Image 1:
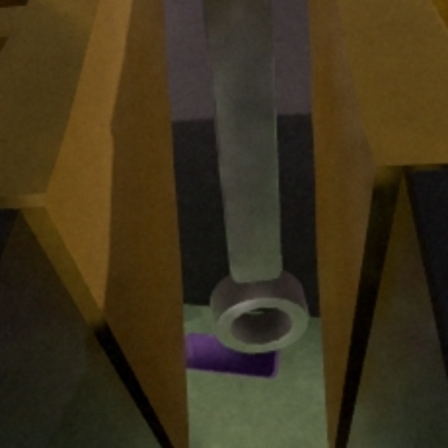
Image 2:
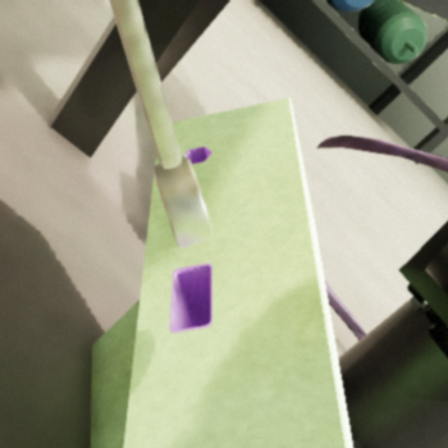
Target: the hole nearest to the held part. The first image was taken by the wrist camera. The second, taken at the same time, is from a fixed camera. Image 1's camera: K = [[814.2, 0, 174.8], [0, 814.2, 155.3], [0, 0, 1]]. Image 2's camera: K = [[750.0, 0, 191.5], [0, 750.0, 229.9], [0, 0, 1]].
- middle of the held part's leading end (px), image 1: (260, 338)
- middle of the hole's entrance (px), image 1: (230, 355)
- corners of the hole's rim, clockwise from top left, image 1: (189, 333), (276, 342), (273, 377), (182, 367)
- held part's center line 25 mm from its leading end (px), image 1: (254, 247)
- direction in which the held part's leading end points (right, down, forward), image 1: [0.11, 0.72, 0.68]
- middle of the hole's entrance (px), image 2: (191, 296)
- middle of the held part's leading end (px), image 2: (192, 234)
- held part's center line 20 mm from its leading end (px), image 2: (167, 150)
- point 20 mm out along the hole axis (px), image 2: (164, 217)
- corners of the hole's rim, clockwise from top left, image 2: (174, 270), (211, 264), (210, 324), (170, 331)
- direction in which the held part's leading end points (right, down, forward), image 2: [0.22, 0.75, 0.62]
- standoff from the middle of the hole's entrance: 10.2 mm
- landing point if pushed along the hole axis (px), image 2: (204, 273)
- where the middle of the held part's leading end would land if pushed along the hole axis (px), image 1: (261, 370)

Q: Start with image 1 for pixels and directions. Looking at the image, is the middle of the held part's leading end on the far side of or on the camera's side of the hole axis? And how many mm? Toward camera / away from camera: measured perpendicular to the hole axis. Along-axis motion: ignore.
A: 3.5 mm to the camera's side

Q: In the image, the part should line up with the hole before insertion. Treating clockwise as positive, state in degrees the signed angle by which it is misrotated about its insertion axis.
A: -14°

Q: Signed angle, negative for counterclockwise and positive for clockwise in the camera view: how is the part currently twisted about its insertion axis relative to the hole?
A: -14°

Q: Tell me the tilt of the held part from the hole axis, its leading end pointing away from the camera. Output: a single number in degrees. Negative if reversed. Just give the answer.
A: 1

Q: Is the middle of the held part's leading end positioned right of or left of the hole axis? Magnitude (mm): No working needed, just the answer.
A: 5.7 mm right

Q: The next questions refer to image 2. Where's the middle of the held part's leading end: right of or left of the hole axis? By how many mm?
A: 3.9 mm right

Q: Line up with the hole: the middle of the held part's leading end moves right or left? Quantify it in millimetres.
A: 3.9 mm left
